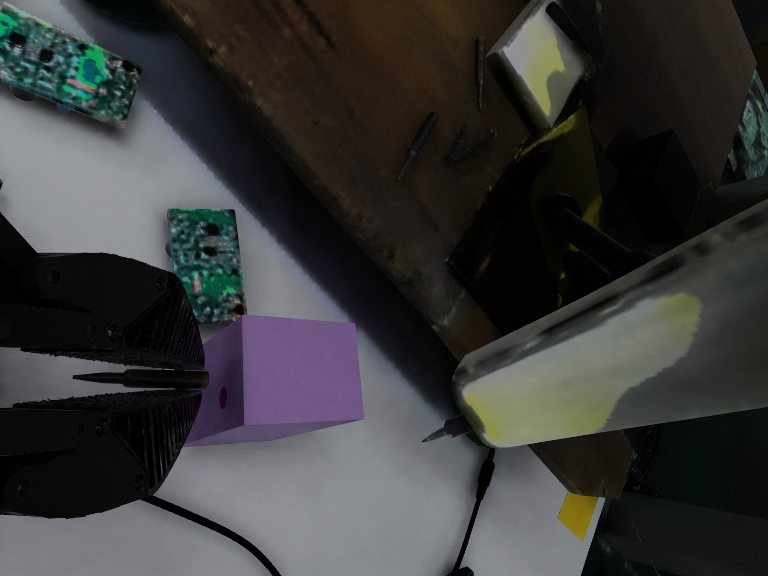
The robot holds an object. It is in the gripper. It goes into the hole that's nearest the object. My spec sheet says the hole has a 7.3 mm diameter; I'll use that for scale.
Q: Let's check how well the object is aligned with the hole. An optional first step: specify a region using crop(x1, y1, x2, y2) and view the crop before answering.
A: crop(120, 330, 240, 450)
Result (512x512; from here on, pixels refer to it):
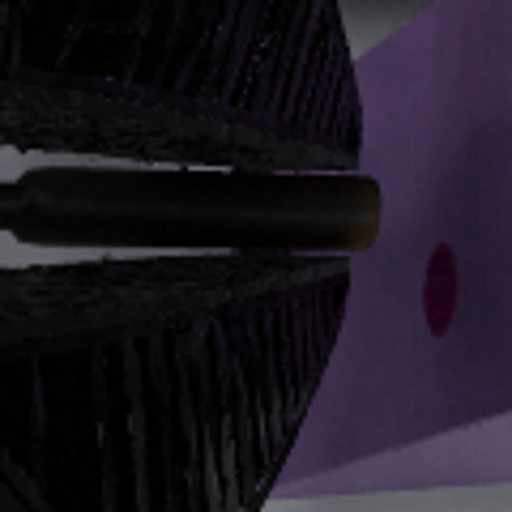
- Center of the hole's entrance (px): (440, 289)
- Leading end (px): (369, 213)
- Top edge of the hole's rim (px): (442, 247)
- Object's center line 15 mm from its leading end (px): (195, 209)
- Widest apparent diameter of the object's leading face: 75 px
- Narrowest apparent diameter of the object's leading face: 24 px
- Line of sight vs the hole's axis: 70.1°
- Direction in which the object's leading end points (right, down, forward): [0.80, 0.13, 0.58]
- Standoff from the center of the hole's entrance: 5.6 mm
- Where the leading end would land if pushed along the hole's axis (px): (430, 213)
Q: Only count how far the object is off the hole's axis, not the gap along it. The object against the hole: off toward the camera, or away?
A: away
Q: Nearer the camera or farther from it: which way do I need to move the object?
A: Nearer the camera.
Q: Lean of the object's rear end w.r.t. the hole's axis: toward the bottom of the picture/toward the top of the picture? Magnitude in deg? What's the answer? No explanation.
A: 1.0° up
